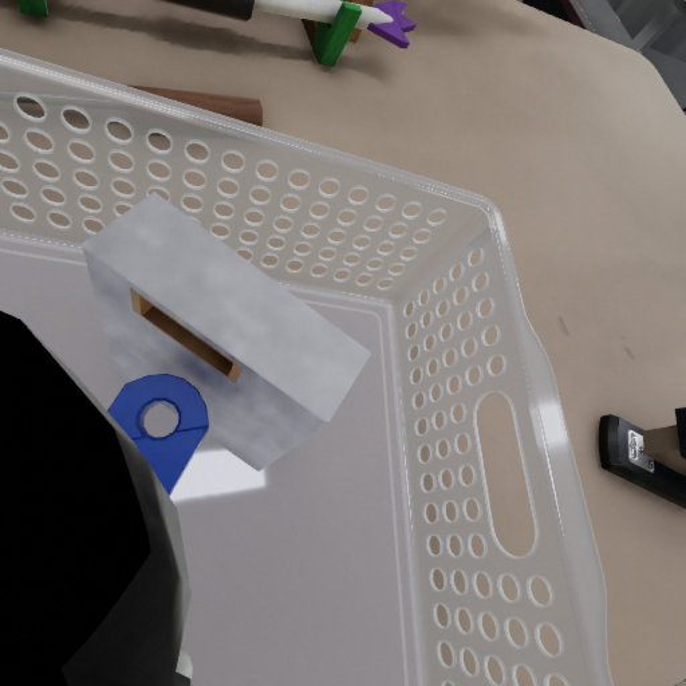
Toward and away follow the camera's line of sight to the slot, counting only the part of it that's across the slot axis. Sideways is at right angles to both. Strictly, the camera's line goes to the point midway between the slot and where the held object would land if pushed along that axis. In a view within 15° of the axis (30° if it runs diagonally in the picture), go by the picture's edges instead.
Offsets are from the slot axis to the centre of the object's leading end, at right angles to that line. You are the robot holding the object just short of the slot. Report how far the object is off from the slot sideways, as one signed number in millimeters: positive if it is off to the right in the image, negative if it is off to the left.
+8 mm
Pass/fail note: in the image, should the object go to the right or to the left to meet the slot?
To the left
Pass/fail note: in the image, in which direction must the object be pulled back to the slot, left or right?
Left
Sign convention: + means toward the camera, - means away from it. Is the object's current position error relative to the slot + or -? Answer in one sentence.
The error is -.
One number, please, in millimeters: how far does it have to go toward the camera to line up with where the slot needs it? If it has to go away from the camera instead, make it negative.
+16 mm
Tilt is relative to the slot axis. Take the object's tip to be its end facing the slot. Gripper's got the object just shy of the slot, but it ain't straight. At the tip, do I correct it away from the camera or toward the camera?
Away
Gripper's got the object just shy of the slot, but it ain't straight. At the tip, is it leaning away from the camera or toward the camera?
Toward
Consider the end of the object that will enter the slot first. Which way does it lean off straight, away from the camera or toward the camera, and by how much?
Toward the camera, 11°
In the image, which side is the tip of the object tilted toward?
Left
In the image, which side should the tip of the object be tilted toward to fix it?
Right
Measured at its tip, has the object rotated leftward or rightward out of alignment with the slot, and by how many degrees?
Leftward, 8°
